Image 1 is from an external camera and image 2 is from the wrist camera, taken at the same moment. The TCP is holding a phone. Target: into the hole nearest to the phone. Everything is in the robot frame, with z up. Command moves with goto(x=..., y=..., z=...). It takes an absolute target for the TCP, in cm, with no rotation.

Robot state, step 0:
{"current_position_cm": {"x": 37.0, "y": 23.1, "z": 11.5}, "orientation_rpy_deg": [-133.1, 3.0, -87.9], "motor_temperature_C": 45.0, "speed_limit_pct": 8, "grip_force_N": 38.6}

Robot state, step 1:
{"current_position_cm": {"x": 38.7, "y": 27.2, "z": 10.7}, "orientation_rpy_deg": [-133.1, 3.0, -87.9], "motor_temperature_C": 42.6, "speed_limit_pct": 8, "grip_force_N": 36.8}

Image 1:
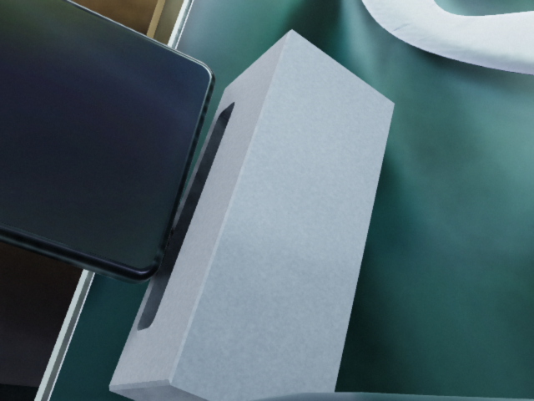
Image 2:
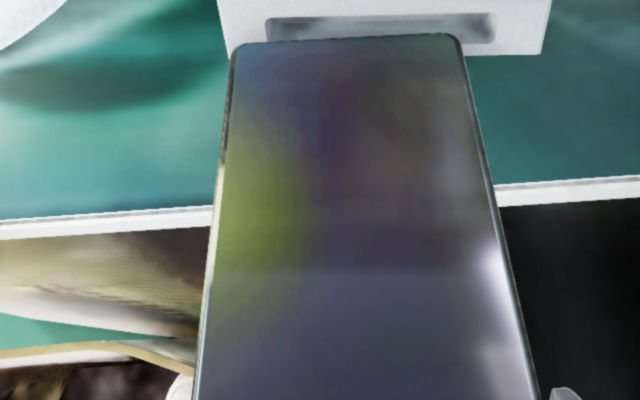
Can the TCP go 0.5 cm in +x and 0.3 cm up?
goto(x=39.2, y=27.2, z=11.0)
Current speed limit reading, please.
8%
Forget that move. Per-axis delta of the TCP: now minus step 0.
{"x": 1.7, "y": 4.1, "z": -0.8}
